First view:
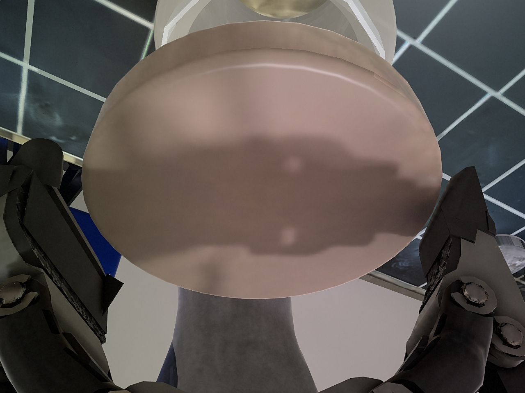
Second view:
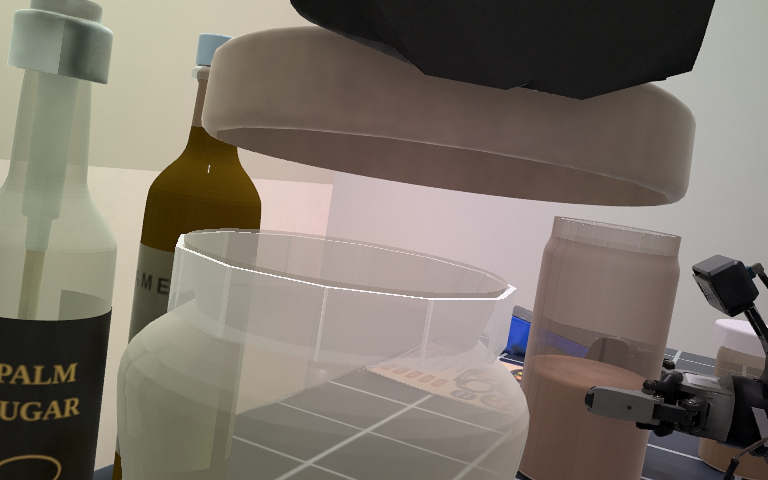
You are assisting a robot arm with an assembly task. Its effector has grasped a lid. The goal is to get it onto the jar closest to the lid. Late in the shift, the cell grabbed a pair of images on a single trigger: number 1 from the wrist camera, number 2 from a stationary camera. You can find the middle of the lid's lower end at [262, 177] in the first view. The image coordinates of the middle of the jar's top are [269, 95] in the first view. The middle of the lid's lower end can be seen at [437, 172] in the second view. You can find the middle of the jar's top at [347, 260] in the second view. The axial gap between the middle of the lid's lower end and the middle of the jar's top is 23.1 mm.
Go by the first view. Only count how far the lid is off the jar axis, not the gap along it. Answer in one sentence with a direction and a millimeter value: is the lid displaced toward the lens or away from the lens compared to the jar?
It is displaced 17.4 mm away from the lens.
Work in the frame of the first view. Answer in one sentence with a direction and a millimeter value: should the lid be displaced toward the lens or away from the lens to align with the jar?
It should be displaced 17.4 mm toward the lens.
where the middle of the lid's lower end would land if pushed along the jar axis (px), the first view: [266, 135]
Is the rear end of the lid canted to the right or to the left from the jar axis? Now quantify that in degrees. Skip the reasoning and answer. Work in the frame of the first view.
right, 5.2 deg
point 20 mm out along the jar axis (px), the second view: [360, 174]
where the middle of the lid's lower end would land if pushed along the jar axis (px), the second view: [421, 271]
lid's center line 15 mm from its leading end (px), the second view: [447, 107]
